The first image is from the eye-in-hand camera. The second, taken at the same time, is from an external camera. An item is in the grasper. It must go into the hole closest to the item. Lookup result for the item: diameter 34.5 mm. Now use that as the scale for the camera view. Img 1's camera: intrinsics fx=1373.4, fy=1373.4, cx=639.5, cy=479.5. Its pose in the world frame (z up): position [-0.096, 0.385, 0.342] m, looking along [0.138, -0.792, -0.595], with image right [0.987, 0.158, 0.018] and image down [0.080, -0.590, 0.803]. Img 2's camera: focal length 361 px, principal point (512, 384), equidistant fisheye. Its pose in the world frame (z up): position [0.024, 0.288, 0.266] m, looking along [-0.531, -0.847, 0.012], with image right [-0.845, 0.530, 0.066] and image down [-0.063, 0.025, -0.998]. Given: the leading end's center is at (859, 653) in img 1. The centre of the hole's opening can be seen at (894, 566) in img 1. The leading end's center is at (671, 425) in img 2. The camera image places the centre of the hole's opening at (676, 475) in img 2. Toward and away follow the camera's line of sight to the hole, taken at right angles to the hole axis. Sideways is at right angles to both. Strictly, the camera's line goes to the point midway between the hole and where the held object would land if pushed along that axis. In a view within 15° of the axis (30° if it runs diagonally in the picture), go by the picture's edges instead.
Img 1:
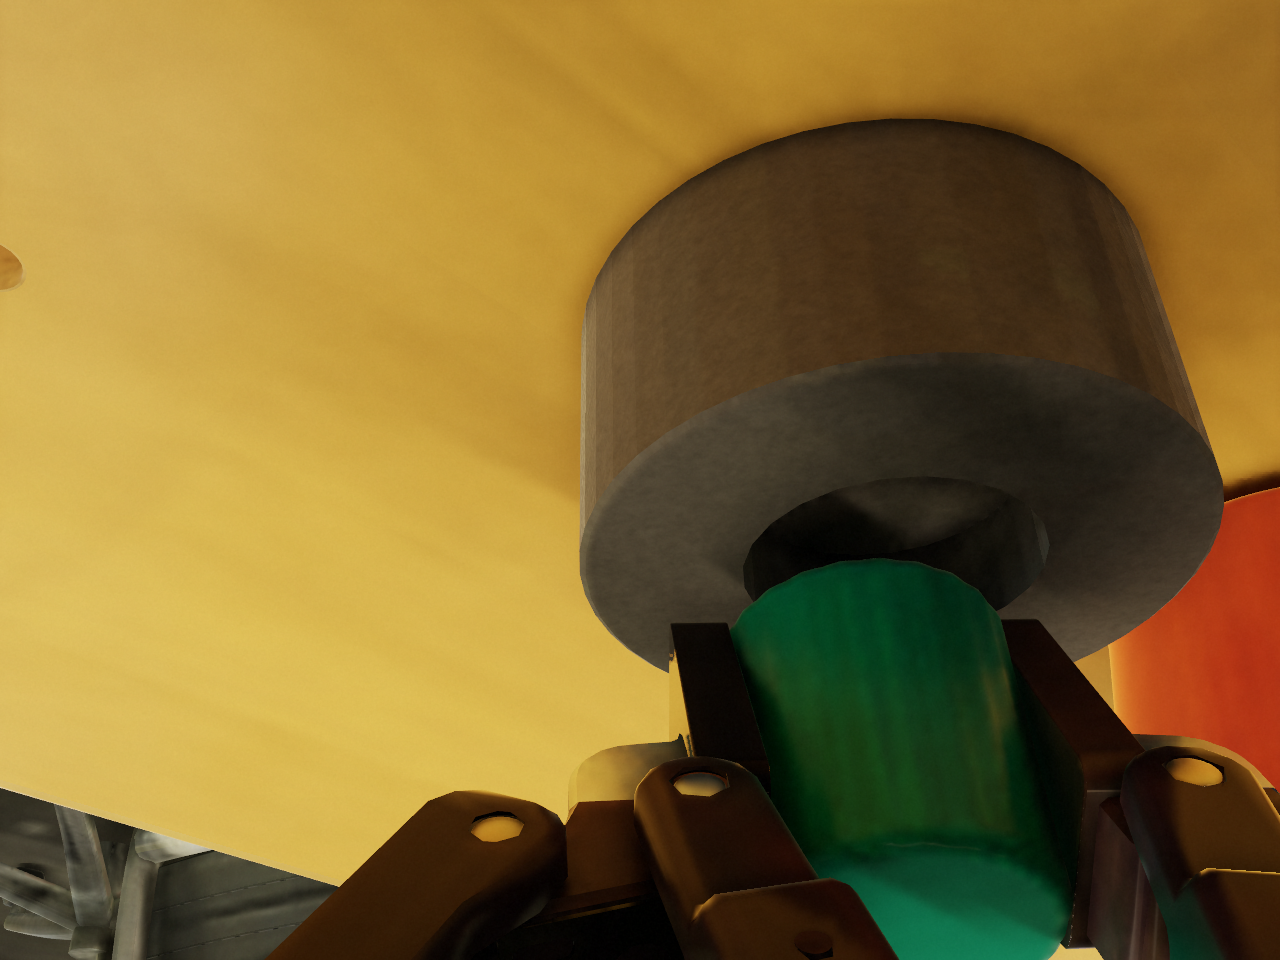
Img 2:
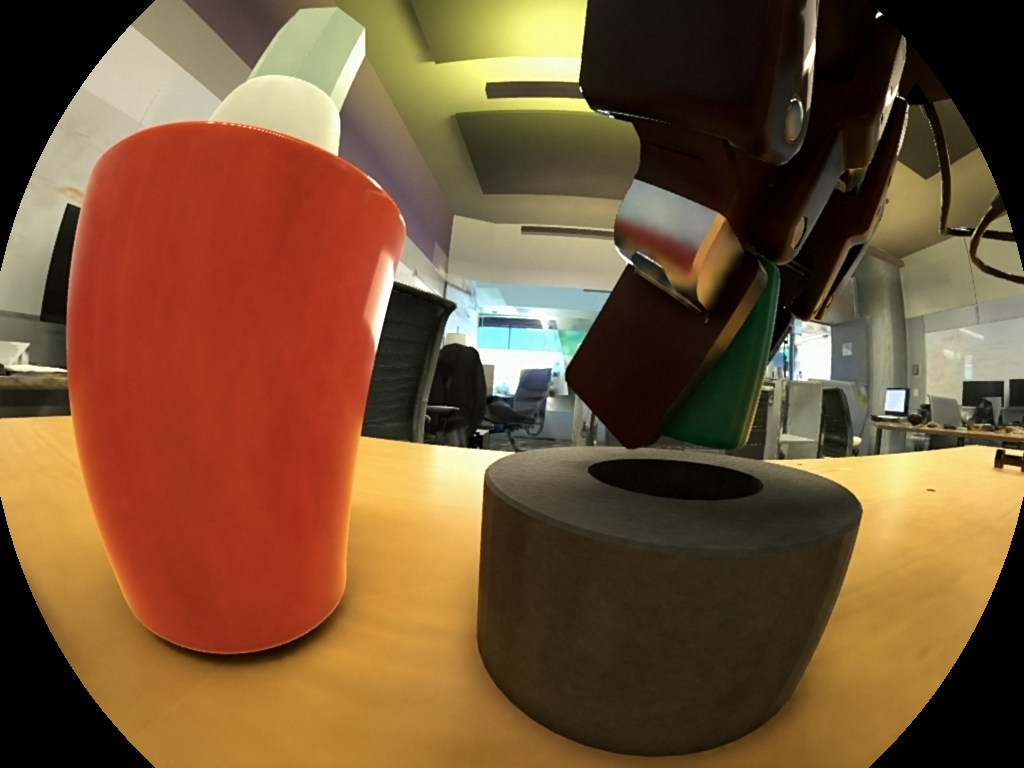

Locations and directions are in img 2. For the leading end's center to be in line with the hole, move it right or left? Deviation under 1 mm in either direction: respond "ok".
right
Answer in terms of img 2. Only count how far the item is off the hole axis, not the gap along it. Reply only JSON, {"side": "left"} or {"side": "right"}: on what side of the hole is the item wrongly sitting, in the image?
{"side": "left"}
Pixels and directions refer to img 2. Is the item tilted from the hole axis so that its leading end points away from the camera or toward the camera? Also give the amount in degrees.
5° away
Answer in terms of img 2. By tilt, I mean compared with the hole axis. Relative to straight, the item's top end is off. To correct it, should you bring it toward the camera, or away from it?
away
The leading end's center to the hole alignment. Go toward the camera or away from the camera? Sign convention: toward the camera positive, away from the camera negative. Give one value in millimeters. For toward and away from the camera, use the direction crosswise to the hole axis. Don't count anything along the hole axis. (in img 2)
6.1
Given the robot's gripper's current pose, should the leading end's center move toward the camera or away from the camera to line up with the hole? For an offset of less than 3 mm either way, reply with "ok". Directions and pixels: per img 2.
toward
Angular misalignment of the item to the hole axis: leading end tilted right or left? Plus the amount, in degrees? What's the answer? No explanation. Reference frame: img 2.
12° left
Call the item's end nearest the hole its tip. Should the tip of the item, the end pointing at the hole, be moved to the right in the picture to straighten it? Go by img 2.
Yes
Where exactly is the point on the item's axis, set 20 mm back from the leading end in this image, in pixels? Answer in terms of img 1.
(884, 788)
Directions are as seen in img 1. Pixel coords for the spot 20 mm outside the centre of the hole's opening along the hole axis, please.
(916, 713)
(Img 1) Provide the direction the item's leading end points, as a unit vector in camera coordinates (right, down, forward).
[-0.01, -0.65, 0.76]
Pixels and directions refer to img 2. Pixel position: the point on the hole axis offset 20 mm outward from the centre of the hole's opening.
(684, 377)
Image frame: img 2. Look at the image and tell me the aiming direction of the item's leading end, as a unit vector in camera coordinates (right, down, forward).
[-0.22, 0.96, 0.15]
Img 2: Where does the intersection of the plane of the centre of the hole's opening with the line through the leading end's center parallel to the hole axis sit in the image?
(667, 468)
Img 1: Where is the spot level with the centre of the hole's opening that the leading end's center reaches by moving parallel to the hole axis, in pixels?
(850, 585)
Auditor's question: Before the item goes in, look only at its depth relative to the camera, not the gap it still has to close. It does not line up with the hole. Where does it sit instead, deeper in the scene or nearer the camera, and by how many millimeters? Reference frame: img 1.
Deeper in the scene, 3.2 mm
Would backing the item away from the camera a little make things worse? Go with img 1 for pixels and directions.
Yes
